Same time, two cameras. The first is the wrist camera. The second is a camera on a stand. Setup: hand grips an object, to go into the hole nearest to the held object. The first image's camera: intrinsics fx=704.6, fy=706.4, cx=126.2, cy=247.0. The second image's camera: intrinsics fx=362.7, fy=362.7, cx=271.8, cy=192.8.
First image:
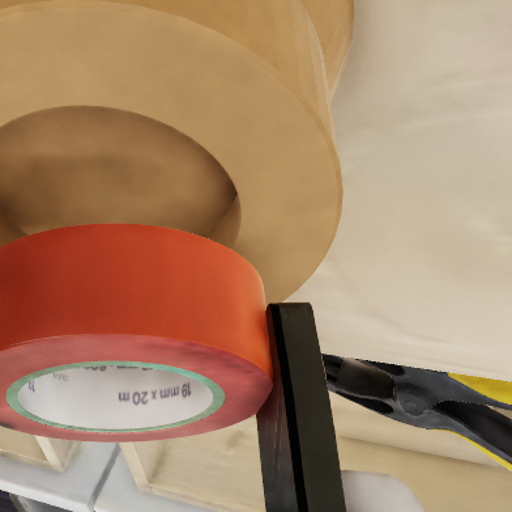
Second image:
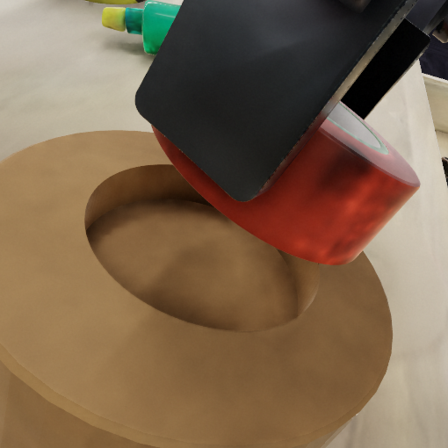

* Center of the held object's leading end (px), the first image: (113, 298)
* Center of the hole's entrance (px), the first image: (99, 217)
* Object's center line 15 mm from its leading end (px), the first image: (113, 378)
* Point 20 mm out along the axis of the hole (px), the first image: (86, 301)
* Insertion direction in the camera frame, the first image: [0.09, -0.75, 0.65]
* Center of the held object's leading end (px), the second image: (263, 170)
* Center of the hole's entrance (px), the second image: (215, 228)
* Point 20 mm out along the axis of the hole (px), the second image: (248, 154)
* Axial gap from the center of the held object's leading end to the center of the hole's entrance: 16.7 mm
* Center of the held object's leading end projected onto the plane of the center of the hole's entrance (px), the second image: (236, 229)
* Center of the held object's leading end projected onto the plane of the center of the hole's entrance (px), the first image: (123, 230)
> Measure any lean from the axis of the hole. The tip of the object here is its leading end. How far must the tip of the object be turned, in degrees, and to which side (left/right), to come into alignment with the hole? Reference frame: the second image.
12 degrees, right
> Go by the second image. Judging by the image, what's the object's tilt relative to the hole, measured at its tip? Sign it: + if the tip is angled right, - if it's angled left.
-12°
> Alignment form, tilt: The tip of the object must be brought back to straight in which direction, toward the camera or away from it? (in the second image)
The tip must be brought back 3° away from the camera.
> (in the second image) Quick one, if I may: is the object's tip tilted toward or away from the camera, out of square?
Toward
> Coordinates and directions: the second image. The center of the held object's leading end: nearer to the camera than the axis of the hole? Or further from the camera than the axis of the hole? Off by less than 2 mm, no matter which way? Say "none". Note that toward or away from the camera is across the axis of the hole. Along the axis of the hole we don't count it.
Further
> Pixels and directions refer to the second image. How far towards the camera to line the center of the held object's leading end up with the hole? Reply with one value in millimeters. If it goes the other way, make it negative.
3.4
